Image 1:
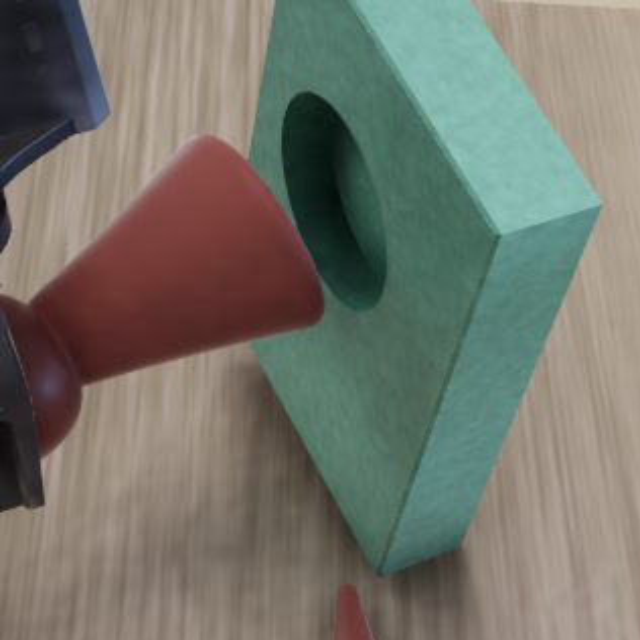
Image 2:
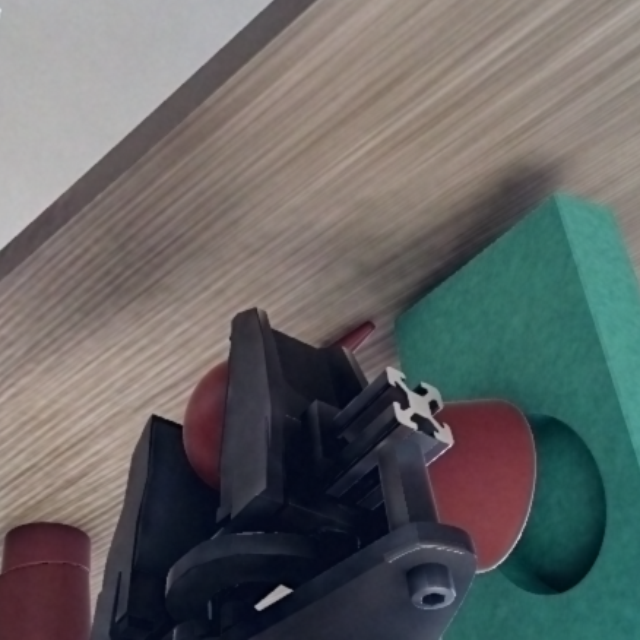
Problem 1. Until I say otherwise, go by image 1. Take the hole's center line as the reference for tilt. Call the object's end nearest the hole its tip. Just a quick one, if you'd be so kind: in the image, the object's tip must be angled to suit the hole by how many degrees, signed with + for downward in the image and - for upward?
+15°
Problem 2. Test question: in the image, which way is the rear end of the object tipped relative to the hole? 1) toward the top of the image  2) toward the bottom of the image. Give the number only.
2
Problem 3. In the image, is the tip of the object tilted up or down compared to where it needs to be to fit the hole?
up
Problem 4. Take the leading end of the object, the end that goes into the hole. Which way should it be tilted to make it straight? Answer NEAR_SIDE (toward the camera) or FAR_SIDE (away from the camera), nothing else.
FAR_SIDE
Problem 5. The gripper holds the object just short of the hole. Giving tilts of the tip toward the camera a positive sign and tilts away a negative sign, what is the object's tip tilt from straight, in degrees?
+5°
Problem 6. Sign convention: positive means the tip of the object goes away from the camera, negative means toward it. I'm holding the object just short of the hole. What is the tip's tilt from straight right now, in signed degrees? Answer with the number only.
-5
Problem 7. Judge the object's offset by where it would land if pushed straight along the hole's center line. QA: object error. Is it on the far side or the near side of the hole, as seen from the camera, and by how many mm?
Far side, 2.4 mm
